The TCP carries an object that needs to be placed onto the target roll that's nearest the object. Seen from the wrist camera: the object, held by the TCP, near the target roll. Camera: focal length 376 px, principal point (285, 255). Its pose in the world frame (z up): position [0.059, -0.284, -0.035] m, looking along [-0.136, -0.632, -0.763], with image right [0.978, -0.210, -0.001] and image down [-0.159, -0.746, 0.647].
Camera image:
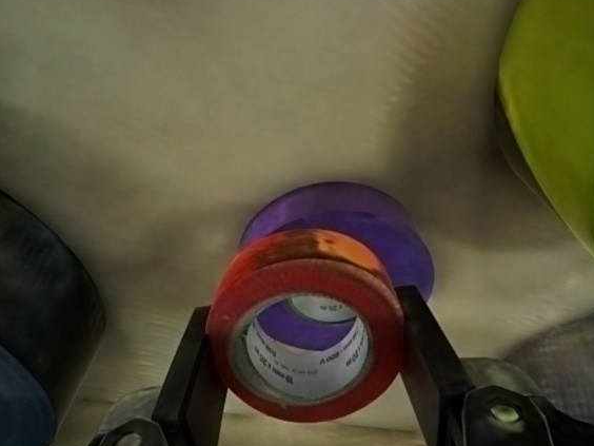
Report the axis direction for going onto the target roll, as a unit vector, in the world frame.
[0.00, 0.00, -1.00]

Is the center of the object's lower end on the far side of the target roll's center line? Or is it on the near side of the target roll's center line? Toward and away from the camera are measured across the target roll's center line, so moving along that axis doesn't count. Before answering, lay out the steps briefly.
Leading end at (305, 310), target roll at (334, 294)
Gap along the axis ≈ 24.5 mm
Pushed straight on, it lands at (302, 255)
Its miss has a component of 41.0 px to the near side
Scale that way ≈ 2.04 px/mm
Offset = 41.0 / 2.04 = 20.1 mm
Answer: near side

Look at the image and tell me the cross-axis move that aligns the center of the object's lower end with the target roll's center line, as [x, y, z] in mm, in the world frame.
[8.2, -20.9, 0.0]

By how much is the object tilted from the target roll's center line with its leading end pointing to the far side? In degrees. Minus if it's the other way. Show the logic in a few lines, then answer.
Leading end at (305, 310)
10 mm back along its center line: (307, 332)
If it were straight, that would be at (307, 338)
The difference has a component of 5.4 px to the near side
At about 2.34 px/mm, that's 5.4 / 2.34 = 2.3 mm
Its rear end leans asin(2.3 / 10) = 13° that way, so its leading end points to the far side
Answer: 13

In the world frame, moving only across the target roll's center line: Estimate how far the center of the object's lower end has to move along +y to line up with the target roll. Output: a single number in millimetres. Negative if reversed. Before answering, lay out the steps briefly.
Move right ≈ 9.9 mm, along [1.00, -0.08, 0.00]
Move to the far side ≈ 20.1 mm, along [-0.08, -1.00, 0.00]
y: 9.9 × -0.08 + 20.1 × -1.0 = -20.9 mm
Answer: -20.9

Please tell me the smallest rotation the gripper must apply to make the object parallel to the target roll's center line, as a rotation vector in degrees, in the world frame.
[13, -2, 0]
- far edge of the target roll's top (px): (338, 352)
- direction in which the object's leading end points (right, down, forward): [0.02, -0.45, 0.89]
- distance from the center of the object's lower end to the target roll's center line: 22.4 mm
